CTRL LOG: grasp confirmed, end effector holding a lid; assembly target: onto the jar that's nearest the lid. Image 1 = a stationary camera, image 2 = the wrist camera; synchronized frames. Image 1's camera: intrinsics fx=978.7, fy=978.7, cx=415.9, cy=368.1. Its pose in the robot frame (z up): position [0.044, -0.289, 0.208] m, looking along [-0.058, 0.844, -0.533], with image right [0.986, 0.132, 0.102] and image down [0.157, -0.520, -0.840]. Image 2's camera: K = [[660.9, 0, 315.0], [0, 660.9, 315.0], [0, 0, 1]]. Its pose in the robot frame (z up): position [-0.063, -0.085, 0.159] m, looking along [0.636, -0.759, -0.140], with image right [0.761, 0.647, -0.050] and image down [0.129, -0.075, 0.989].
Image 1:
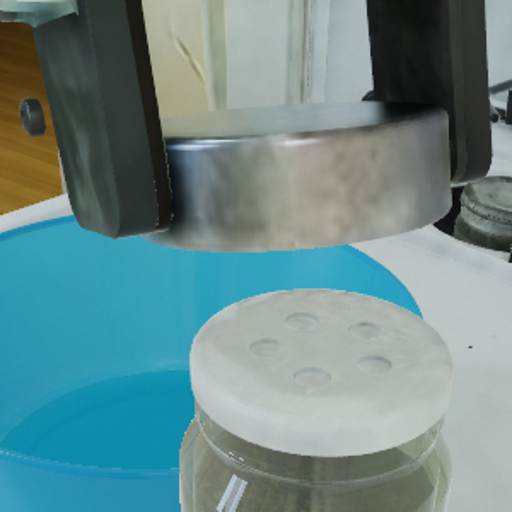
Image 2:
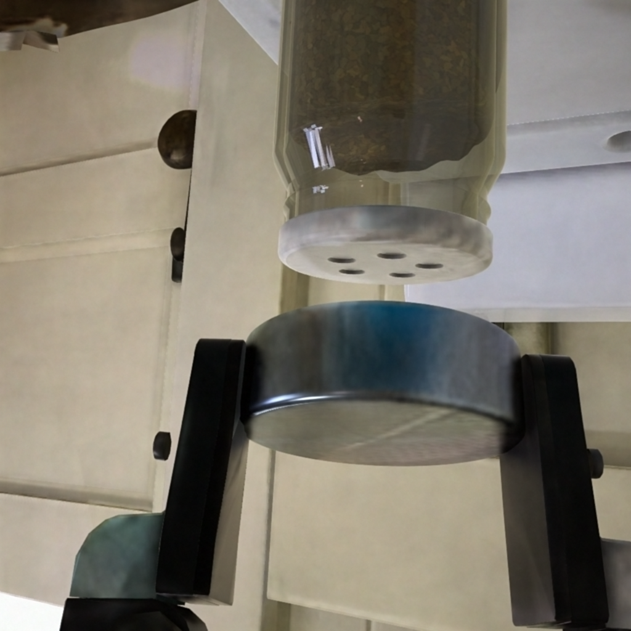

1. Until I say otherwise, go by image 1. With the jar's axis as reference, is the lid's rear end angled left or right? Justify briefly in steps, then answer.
Leading end at [296, 217]
10 mm back along its center line: [289, 146]
If it were straight, that would be at [299, 150]
The difference has a component of 10.1 px left
At about 7.28 px/mm, that's 10.1 / 7.28 = 1.4 mm
Its rear end leans asin(1.4 / 10) = 8° that way, so its leading end points right
Answer: left
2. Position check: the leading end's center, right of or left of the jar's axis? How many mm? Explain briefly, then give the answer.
Leading end at [296, 217], jar at [324, 347]
Gap along the axis ≈ 17.1 mm
Pushed straight on, it lands at [292, 320]
Its miss has a component of 33.4 px left
Scale that way ≈ 6.72 px/mm
Offset = 33.4 / 6.72 = 5.0 mm
Answer: left, 5.0 mm
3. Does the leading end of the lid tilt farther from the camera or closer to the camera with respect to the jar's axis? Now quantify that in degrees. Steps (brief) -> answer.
If it were straight, the lid would be seen about 66° from end-on
It's seen about 79° from end-on
Its rear end leans 79 - 66 = 13° farther from the camera, so its leading end points closer to the camera
Answer: closer, 13°
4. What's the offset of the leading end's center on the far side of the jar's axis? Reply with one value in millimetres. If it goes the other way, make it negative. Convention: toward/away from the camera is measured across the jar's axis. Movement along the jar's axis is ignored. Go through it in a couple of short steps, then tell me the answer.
Image 1: leading end at [296, 217], jar at [324, 347]
Image 2: leading end at [379, 355], jar at [383, 265]
Let g be the gap along the axis, d the offset away from image 1's camera, and s the offset to the right in image 1
s ≈ -5.0 mm
In image 1 it looks 18.3 mm out along the axis: 0.85 g + 0.52 d + 0.01 s = 18.3
In image 2 it looks 14.8 mm out along the axis: 0.98 g - 0.18 d + 0.12 s = 14.8
Solving: g = 17.1 mm, d = 7.4 mm
Answer: 7.4
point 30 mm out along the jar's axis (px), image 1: [336, 151]
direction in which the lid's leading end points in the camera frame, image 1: [0.05, 0.94, 0.34]
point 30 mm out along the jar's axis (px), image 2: [377, 432]
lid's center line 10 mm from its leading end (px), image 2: [378, 414]
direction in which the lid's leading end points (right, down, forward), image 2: [0.06, -0.92, 0.40]
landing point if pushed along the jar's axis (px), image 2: [383, 254]
